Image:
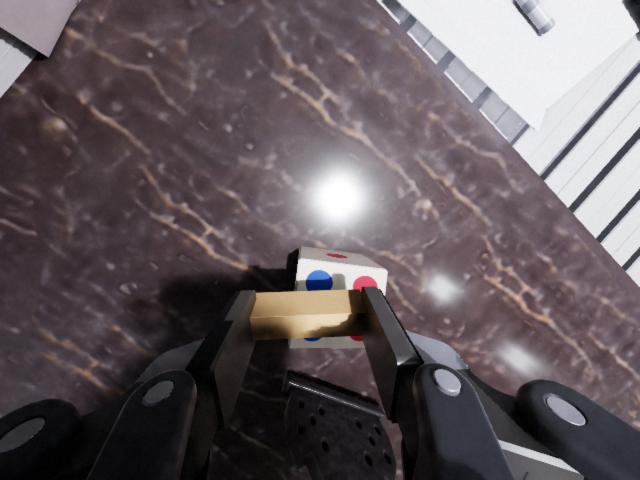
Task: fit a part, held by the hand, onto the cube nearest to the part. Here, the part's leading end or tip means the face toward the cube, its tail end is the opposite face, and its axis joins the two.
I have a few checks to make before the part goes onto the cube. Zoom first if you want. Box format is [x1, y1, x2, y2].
[140, 170, 430, 460]
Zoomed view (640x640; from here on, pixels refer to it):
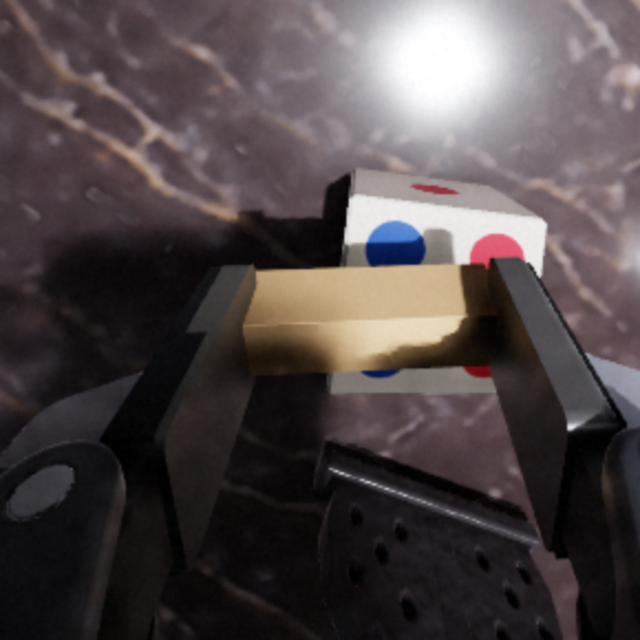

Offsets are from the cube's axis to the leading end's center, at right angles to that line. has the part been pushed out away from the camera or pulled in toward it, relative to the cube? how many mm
pulled in toward the camera, 18.9 mm
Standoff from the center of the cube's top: 2.57 cm
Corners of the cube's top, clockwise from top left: (341, 197), (549, 209), (528, 400), (328, 396)

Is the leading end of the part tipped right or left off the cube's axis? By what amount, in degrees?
Right, 4 degrees

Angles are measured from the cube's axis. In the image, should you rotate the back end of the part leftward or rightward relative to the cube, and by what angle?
Rightward, 4°

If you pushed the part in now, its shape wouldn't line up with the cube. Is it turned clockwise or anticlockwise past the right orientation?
It's turned anticlockwise past it.

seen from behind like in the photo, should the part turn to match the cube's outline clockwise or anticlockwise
clockwise
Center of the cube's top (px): (438, 303)
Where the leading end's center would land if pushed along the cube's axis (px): (368, 251)
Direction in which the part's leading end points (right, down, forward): [-0.08, -0.41, 0.91]

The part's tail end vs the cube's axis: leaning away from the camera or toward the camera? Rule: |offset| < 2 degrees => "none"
Away

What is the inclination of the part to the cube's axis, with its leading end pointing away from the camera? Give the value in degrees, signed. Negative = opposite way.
-18
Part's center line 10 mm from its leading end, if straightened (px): (372, 312)
